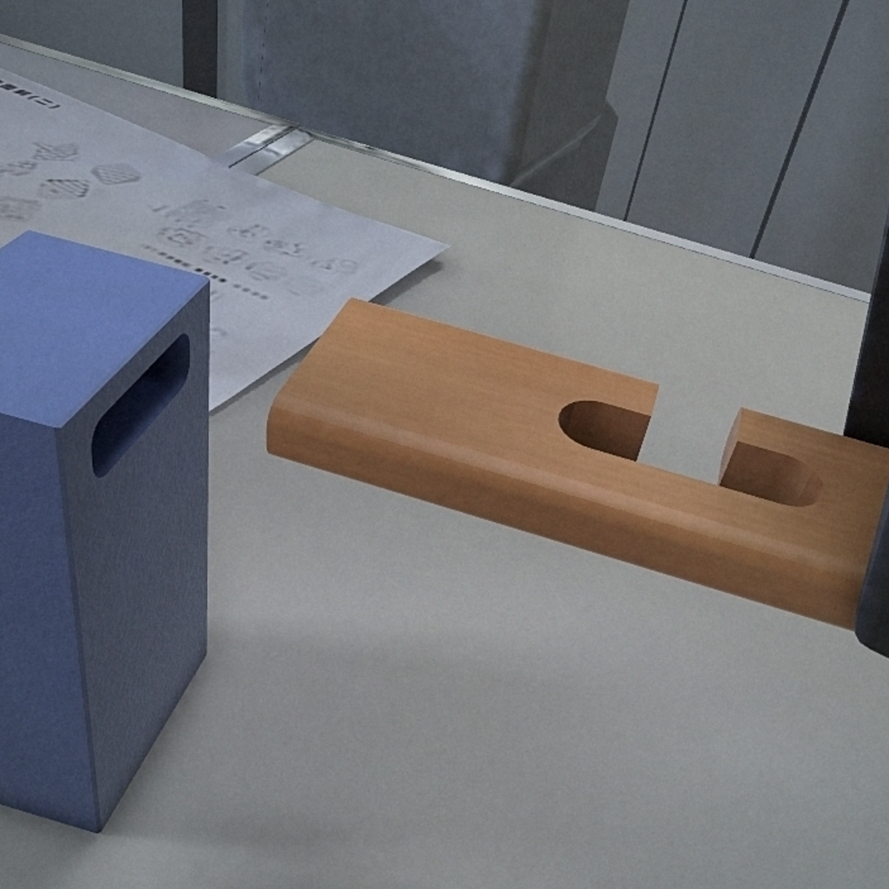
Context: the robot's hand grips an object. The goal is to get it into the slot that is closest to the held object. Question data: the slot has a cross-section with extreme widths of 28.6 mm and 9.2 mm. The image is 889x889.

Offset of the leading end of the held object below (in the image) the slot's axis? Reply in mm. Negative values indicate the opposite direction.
-9.4

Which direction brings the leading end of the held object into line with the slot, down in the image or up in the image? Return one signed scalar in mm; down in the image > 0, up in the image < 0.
9.4

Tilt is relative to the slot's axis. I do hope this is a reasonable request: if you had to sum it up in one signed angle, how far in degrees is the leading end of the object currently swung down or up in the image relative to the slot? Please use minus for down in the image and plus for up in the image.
+2°

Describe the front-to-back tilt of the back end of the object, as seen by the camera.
Leaning toward the camera

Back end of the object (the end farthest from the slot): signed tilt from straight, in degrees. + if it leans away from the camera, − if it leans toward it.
-3°

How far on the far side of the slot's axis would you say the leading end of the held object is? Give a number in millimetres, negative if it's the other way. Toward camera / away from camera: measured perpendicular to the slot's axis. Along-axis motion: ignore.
-11.6

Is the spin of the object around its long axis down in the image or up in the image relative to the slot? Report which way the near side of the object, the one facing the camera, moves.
Down

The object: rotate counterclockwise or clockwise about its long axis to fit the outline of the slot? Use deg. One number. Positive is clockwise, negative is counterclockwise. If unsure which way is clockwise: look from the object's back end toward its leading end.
5

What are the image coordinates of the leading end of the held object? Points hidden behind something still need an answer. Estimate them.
[314, 371]

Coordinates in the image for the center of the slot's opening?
[144, 401]

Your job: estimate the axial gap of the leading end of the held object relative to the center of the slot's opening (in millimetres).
24.5 mm

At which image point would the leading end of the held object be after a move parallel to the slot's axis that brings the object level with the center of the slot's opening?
[126, 322]

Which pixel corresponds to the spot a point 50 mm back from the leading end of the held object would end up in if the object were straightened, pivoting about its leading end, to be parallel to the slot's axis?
[712, 477]

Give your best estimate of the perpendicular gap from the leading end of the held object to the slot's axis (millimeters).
14.9 mm
